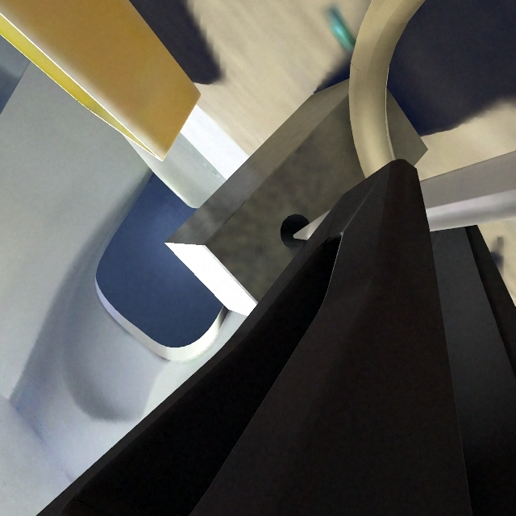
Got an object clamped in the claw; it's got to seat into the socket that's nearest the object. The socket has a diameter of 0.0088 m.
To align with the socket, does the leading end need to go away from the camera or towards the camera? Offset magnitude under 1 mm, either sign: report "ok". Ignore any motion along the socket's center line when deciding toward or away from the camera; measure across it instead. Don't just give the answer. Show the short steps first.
Leading end at (295, 236), socket at (296, 232)
Gap along the axis ≈ 2.9 mm
Pushed straight in, it lands at (289, 236)
Its miss has a component of 7.2 px towards the camera
Scale that way ≈ 3.66 px/mm
Offset = 7.2 / 3.66 = 2.0 mm
Answer: Away
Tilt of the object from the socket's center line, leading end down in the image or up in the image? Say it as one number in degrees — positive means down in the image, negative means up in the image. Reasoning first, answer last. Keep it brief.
Leading end at (295, 236)
50 mm back along its center line: (443, 201)
If it were straight, that would be at (465, 239)
The difference has a component of 37.4 px up in the image
At about 6.92 px/mm, that's 37.4 / 6.92 = 5.4 mm
Its back end leans asin(5.4 / 50) = 6° that way, so its leading end points down in the image
Answer: 6
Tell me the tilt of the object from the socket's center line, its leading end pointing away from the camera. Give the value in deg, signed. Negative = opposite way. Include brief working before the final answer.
If it were straight, the object would be seen about 30° from end-on
It's seen about 26° from end-on
Its back end leans 30 - 26 = 4° towards the camera, so its leading end points away from the camera
Answer: 4
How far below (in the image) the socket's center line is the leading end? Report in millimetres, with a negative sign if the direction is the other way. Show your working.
Leading end at (295, 236), socket at (296, 232)
Gap along the axis ≈ 2.9 mm
Pushed straight in, it lands at (289, 236)
Its miss has a component of 3.9 px down in the image
Scale that way ≈ 4.21 px/mm
Offset = 3.9 / 4.21 = 0.9 mm
Answer: 0.9
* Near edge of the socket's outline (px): (280, 231)
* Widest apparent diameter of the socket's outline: 36 px
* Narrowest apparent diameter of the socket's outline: 31 px
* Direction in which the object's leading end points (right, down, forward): [-0.36, 0.06, 0.93]
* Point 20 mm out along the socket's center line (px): (345, 232)
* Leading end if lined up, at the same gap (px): (302, 232)
